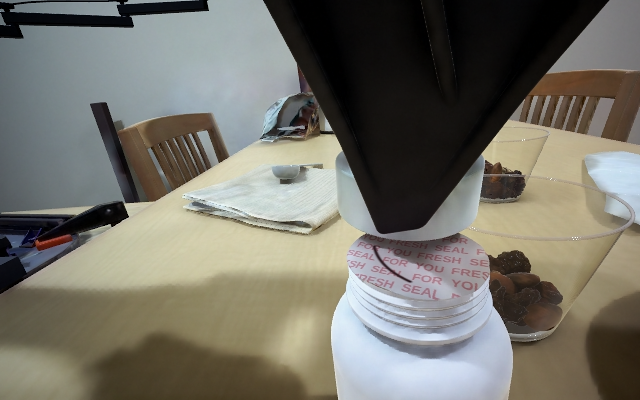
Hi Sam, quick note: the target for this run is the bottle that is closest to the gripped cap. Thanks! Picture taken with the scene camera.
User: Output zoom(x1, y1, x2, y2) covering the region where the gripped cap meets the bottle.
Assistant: zoom(280, 90, 590, 400)
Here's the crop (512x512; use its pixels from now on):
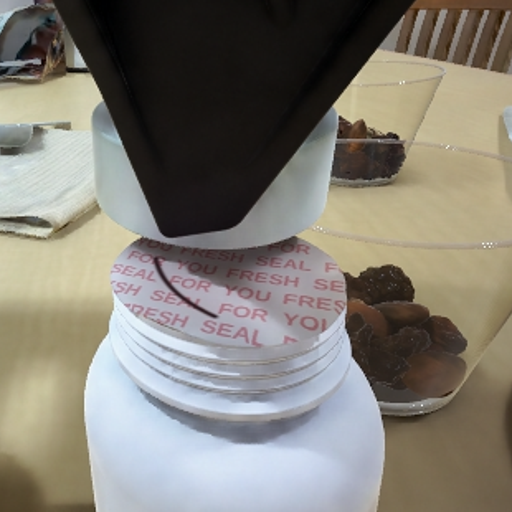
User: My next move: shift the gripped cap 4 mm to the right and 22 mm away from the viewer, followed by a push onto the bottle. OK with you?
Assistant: No. That move goes the wrong way. Tilt the gripped cap's upper end 3° to the left and 6° away from the viewer, pivoting on its leading end. Shift the gripped cap 4 mm to the right and 22 mm toward the viewer. Then guide it straight on.
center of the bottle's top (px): (224, 267)
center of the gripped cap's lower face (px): (203, 187)
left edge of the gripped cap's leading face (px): (97, 182)
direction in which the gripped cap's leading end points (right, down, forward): [0.09, 0.89, 0.45]
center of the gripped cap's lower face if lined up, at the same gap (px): (224, 238)
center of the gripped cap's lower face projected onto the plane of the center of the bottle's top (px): (204, 211)
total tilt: 7°
